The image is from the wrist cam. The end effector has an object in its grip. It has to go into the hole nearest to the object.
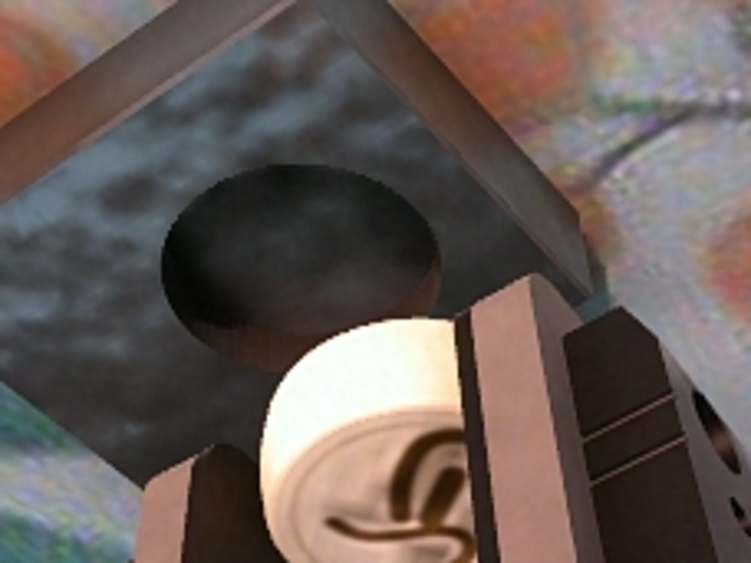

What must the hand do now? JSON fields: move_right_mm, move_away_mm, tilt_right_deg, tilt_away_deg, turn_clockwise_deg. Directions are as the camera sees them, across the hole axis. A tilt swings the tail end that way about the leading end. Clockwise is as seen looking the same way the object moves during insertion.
{"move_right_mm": -9.9, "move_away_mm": 5.1, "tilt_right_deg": -1, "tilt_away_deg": 2, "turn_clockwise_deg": 0}
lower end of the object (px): (411, 424)
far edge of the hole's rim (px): (304, 374)
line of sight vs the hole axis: 42 degrees
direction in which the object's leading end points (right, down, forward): [0.00, -0.60, 0.80]
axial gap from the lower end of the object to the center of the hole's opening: 25 mm
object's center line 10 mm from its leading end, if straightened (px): (416, 517)
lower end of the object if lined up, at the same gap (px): (296, 465)
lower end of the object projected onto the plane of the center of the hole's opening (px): (402, 234)
